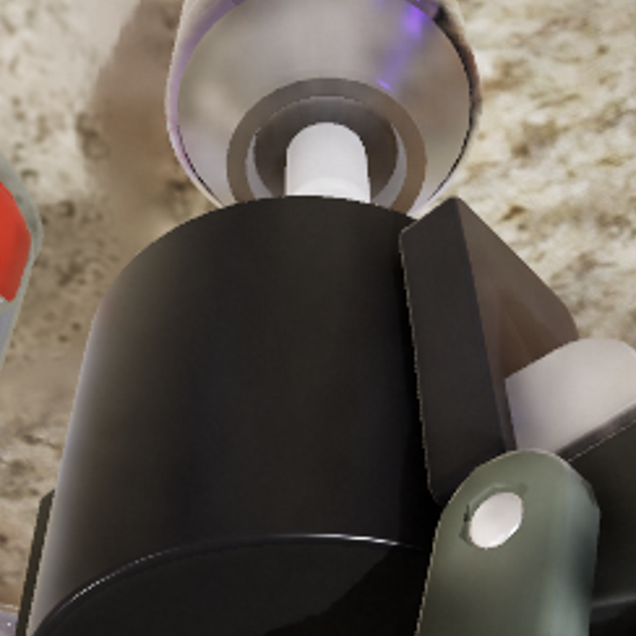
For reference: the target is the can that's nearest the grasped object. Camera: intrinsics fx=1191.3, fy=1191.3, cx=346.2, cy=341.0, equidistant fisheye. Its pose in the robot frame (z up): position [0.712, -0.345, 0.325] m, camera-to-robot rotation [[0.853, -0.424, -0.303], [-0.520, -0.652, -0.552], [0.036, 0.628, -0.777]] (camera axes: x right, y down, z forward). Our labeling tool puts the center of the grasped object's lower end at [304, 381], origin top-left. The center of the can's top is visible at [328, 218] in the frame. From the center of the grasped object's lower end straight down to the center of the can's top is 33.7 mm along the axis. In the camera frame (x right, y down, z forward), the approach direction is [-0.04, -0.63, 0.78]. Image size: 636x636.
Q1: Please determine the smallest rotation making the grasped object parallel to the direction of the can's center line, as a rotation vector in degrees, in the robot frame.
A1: [0, 0, 0]
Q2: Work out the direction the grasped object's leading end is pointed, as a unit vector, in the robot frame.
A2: [0.01, -0.01, -1.00]
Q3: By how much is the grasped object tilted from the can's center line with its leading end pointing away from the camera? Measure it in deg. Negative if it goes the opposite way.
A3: 0
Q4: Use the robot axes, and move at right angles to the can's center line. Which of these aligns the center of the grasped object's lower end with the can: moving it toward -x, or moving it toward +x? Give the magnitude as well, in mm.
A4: 3.5 mm +x
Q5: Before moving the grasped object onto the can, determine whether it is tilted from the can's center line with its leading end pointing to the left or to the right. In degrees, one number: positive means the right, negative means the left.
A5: +1
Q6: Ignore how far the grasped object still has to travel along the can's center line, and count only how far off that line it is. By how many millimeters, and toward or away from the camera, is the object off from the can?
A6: 0.7 mm away from the camera.
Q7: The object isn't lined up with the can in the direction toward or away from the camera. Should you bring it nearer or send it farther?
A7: Nearer
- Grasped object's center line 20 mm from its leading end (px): [304, 505]
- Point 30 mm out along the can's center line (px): [334, 355]
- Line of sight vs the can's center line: 33°
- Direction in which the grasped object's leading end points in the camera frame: [-0.03, -0.63, 0.78]
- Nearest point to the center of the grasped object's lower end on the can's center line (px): [335, 375]
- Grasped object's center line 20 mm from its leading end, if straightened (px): [306, 505]
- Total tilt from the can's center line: 1°
